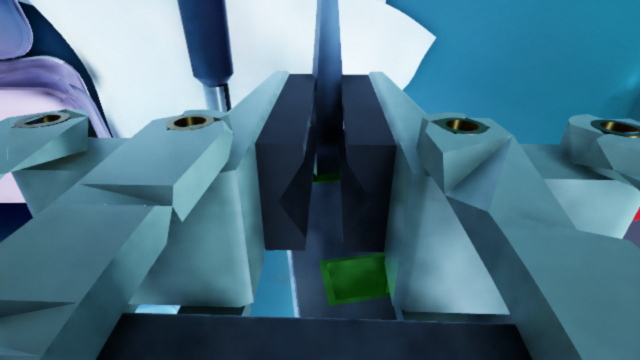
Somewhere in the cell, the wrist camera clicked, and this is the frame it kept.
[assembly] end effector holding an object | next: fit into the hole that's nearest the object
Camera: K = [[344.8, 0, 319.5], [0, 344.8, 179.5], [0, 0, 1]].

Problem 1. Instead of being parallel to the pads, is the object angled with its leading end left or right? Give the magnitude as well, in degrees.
0°
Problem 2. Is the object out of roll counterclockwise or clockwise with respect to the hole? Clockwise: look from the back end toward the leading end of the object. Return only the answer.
counterclockwise
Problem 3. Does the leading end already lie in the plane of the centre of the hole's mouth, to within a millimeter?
yes
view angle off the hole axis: 59°
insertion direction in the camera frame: [0.01, 0.85, 0.53]
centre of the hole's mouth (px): (327, 172)
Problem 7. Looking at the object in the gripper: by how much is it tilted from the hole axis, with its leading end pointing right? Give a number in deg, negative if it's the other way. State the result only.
0
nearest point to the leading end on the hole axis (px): (327, 170)
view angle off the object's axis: 64°
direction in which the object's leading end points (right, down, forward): [0.00, 0.89, 0.46]
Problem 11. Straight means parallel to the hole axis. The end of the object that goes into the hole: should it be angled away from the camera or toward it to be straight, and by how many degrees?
Away from the camera, 5°
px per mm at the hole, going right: 3.2
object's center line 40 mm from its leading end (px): (327, 33)
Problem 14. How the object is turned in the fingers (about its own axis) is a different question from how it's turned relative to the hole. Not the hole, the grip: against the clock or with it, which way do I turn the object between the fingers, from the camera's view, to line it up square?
with
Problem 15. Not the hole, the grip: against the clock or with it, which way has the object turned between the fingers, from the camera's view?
against
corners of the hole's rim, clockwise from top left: (303, 166), (346, 162), (354, 178), (307, 182)
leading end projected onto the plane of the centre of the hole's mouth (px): (326, 172)
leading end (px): (326, 170)
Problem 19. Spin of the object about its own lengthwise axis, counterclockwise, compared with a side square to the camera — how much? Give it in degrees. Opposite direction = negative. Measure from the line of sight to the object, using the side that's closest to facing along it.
26
